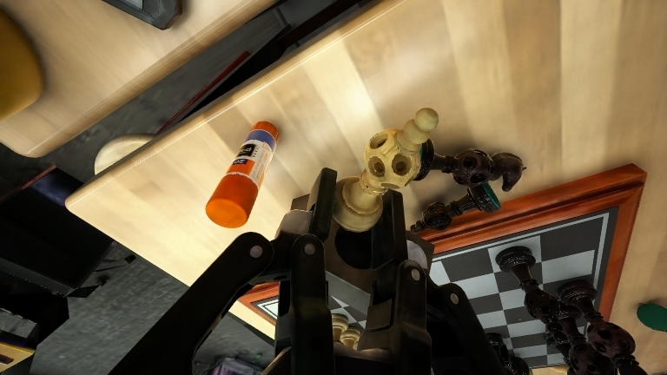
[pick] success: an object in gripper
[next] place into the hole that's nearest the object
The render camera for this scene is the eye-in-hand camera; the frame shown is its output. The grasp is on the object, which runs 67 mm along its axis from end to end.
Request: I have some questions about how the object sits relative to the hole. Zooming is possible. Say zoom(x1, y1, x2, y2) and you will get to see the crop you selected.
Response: zoom(200, 60, 510, 370)
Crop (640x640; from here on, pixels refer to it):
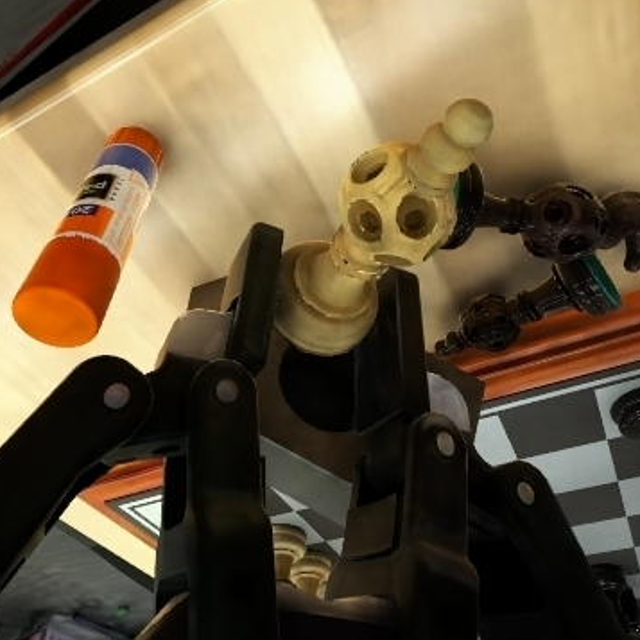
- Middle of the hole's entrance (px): [330, 378]
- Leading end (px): [315, 302]
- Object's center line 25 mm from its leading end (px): [357, 250]
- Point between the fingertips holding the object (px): [323, 266]
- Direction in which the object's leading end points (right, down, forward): [-0.30, 0.50, 0.81]
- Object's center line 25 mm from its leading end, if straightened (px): [350, 245]
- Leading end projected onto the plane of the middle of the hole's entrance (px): [286, 348]
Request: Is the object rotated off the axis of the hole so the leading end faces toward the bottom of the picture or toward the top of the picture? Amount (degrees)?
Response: 2.1 degrees up
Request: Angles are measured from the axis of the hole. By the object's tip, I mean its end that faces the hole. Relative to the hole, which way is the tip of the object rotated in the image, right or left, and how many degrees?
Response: Left, 3.6 degrees
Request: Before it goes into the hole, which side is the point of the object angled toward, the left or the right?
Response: It's angled toward the left.
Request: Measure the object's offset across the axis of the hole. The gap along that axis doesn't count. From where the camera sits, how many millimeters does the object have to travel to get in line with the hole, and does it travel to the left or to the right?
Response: 12.9 mm, to the right
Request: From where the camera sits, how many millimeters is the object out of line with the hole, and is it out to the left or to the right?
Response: 12.9 mm, to the left
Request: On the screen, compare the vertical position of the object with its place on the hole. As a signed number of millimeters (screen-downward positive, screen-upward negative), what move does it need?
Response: +8.0 mm
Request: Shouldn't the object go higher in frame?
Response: No
